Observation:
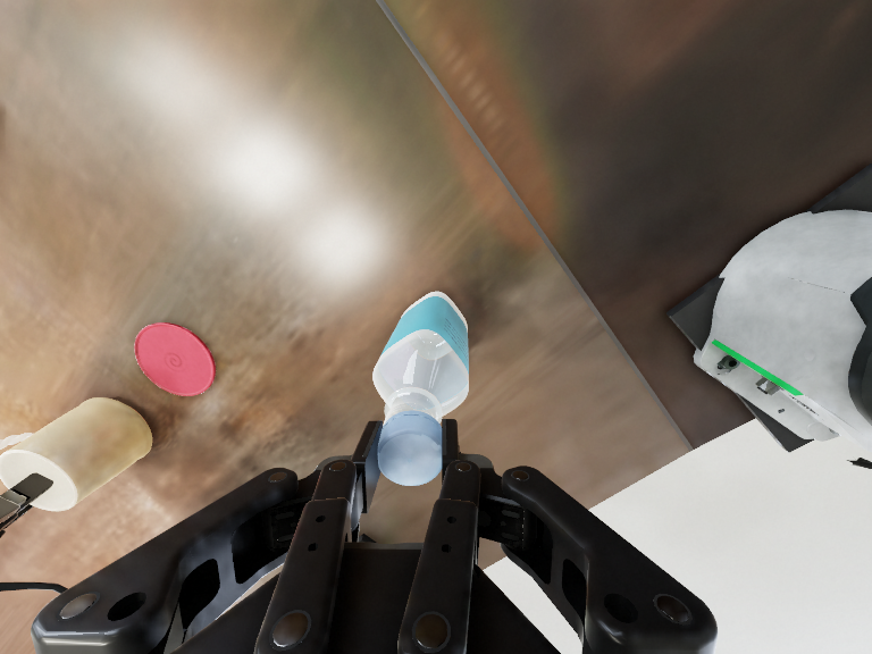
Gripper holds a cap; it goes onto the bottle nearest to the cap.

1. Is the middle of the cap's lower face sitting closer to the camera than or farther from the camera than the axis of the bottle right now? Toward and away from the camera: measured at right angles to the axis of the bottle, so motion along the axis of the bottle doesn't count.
Closer
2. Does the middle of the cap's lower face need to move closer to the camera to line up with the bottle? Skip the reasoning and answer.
No
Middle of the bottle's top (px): (408, 432)
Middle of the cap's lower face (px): (412, 437)
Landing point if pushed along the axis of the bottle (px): (414, 427)
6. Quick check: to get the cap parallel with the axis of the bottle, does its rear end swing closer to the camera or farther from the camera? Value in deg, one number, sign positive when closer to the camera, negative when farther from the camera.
-5
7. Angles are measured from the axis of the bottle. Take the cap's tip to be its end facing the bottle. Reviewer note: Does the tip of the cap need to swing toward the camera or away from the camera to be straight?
The tip needs to swing 5° toward the camera.
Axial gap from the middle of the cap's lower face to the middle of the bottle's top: 7.5 mm
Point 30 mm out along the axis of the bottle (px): (397, 478)
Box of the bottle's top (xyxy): [383, 409, 434, 453]
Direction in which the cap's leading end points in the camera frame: [0.00, -0.31, 0.95]
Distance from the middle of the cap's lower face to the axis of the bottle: 4.3 mm
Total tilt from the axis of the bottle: 6 degrees
